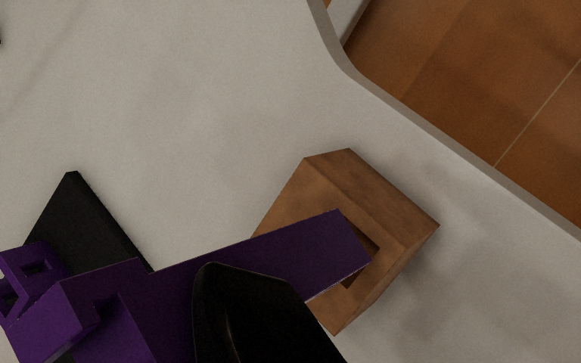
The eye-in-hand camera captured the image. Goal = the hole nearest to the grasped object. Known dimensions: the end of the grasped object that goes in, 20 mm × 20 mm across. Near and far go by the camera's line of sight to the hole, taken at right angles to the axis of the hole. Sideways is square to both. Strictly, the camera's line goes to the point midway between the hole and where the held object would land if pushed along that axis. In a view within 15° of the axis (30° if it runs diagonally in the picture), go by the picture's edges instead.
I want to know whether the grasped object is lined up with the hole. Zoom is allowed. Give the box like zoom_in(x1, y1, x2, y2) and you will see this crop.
zoom_in(250, 120, 470, 340)
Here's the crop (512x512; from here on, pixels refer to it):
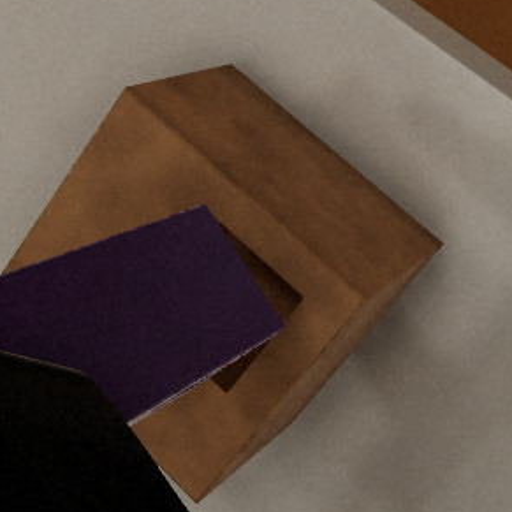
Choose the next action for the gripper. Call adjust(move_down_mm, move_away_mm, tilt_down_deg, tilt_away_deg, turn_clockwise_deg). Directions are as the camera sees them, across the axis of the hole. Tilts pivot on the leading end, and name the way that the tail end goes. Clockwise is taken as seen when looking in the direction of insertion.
adjust(1.3, 7.3, 2, 0, -16)
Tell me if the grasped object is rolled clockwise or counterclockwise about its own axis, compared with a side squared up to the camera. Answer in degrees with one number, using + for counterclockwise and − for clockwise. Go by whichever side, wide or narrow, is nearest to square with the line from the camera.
+8
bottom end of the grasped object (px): (198, 298)
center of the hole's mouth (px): (213, 299)
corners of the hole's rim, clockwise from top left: (200, 204), (304, 297), (226, 394), (129, 301)
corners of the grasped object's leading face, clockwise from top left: (114, 274), (210, 204), (288, 323), (185, 389)
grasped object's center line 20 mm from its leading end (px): (128, 331)
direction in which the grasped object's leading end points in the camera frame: [0.51, -0.11, 0.85]
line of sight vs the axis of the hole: 29°
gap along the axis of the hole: 17 mm
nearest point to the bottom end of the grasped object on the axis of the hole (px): (163, 328)
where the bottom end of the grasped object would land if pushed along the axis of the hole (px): (246, 271)
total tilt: 2°
